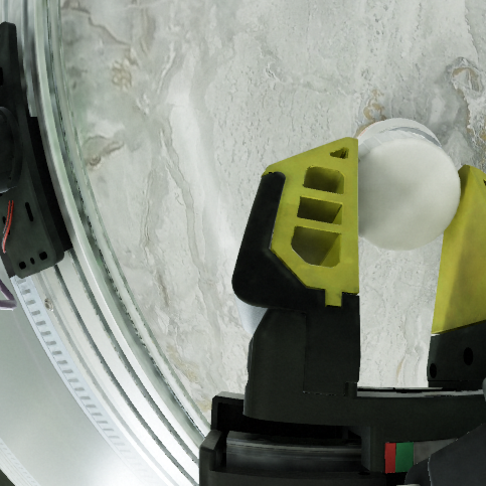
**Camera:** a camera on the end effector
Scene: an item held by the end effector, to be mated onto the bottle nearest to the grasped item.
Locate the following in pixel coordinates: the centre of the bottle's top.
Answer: (405, 171)

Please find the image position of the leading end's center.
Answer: (394, 185)

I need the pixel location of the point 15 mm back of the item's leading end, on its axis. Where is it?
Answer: (405, 197)

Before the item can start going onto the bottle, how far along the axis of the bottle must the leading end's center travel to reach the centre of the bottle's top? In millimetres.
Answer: Hard to tell from nearly end-on: probably 7 to 23 mm. A side view would help.

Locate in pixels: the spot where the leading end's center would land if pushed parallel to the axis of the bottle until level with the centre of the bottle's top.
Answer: (391, 180)

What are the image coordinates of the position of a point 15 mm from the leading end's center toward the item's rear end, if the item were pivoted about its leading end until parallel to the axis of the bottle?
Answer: (399, 192)

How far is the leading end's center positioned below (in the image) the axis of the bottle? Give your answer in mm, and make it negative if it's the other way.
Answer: +3.9

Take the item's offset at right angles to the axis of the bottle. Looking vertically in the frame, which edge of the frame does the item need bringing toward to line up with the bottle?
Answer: The top edge

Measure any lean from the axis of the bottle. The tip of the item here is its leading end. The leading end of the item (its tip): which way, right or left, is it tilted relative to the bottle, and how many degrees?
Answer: Left, 7°

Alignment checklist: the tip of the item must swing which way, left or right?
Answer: right

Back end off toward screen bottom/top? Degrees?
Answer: Toward screen bottom, 7°
